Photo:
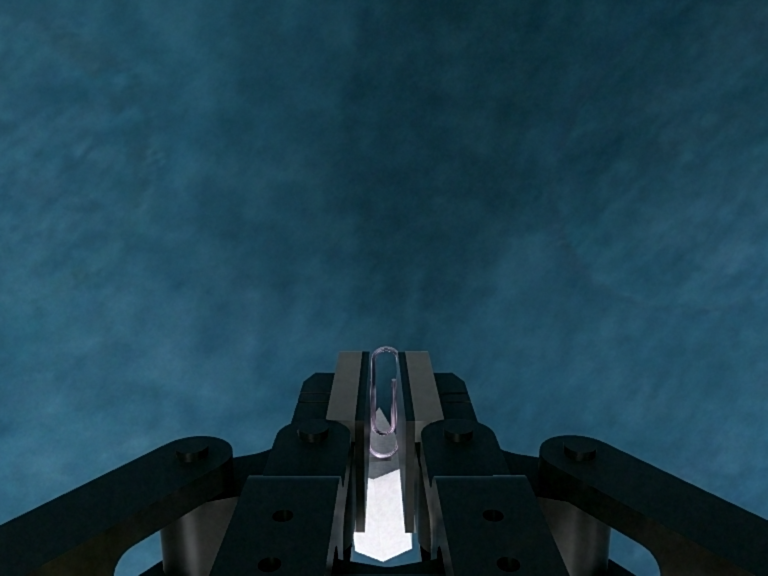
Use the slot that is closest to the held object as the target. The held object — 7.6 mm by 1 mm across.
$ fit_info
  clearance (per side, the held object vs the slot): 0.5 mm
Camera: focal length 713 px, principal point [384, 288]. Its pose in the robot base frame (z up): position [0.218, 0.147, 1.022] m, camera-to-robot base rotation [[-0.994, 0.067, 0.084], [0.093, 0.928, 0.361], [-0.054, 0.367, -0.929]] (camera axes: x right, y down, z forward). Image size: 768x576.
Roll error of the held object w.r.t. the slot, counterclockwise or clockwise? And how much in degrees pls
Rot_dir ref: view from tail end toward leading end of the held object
3 deg counterclockwise
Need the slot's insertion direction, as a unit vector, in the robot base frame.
[0.00, 1.00, 0.00]
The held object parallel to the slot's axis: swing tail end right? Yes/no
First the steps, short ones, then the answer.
Leading end at [383, 457]
20 mm back along its center line: [383, 382]
If it were straight, that would be at [375, 382]
The difference has a component of 8.3 px right
At about 4.47 px/mm, that's 8.3 / 4.47 = 1.9 mm
Its tail end leans asin(1.9 / 20) = 5° that way, so its leading end points left
Answer: no
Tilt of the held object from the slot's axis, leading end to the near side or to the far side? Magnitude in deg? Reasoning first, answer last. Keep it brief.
Leading end at [383, 457]
20 mm back along its center line: [383, 382]
If it were straight, that would be at [375, 382]
The difference has a component of 0.6 px to the near side
At about 2.16 px/mm, that's 0.6 / 2.16 = 0.3 mm
Its tail end leans asin(0.3 / 20) = 1° that way, so its leading end points to the far side
Answer: 1 deg to the far side
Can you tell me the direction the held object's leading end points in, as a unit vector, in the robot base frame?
[0.09, 1.00, 0.00]
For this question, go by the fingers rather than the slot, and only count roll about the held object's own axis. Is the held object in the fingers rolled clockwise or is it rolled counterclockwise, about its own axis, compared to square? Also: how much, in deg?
1 deg counterclockwise
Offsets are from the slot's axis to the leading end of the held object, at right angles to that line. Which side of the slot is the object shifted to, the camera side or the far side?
The camera side, 5.0 mm.
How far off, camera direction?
5.0 mm too close to the camera.
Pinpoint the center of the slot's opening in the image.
[374, 459]
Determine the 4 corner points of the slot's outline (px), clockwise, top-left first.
[357, 457], [392, 455], [392, 460], [357, 462]
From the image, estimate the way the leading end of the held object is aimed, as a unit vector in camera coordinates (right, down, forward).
[0.00, 0.93, 0.37]
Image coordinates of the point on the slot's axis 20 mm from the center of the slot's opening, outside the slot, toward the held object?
[366, 386]
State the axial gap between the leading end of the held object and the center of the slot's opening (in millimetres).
3.6
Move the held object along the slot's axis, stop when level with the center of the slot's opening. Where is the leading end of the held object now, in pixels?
[385, 470]
